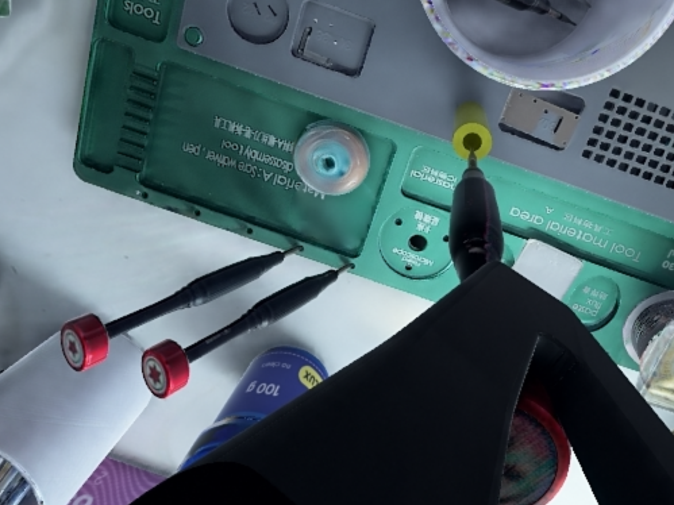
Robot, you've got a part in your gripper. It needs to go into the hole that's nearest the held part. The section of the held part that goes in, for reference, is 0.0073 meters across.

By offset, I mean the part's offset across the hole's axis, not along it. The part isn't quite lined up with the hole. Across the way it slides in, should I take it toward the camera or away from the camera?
toward
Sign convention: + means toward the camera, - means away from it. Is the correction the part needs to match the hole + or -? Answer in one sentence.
The correction is +.
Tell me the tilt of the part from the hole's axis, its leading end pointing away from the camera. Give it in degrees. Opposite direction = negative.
+1
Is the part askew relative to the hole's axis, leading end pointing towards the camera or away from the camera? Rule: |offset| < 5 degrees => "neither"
neither
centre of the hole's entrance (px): (472,142)
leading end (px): (471,148)
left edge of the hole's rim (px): (462,142)
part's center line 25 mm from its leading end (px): (472,167)
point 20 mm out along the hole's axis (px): (473,156)
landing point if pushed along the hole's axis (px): (471,146)
